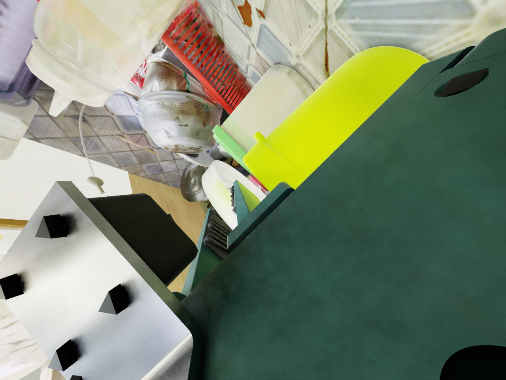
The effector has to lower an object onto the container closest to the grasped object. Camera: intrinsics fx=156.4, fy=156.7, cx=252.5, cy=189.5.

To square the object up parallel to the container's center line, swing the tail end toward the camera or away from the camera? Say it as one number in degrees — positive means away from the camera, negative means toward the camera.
0

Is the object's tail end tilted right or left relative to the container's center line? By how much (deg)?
0°

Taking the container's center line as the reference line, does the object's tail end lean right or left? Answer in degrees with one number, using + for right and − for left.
0

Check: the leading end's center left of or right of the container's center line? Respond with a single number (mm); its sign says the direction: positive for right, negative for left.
-16

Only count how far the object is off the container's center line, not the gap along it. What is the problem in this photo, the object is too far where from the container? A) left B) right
A
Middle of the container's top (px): (283, 197)
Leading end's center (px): (260, 200)
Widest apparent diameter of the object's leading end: 125 px
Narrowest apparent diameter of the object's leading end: 24 px
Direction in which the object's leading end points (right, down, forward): [0.69, -0.71, -0.17]
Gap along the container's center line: 19 mm
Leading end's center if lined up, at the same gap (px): (270, 209)
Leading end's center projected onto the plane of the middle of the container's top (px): (272, 187)
